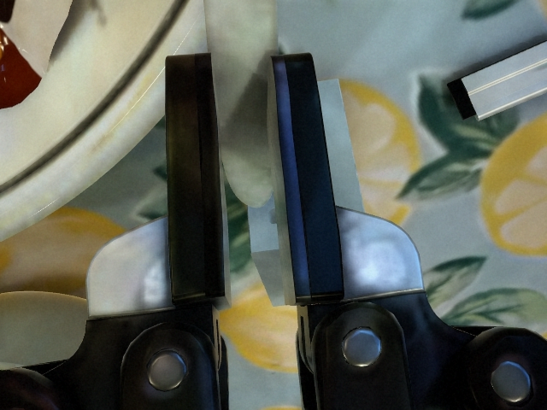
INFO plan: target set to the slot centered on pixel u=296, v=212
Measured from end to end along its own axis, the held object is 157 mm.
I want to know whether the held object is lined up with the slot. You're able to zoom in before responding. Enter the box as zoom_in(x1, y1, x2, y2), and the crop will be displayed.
zoom_in(140, 80, 350, 290)
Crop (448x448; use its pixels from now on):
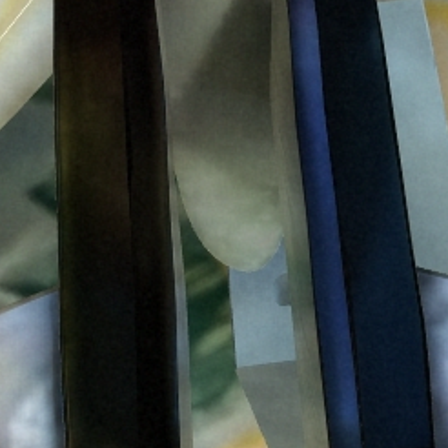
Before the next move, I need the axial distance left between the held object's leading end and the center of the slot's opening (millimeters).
6.5 mm
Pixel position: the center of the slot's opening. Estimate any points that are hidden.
[332, 281]
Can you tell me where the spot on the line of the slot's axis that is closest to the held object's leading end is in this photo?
[329, 257]
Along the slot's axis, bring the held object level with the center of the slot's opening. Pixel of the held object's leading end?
[253, 290]
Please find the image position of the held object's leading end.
[246, 267]
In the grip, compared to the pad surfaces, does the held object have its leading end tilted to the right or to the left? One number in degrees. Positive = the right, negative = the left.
2
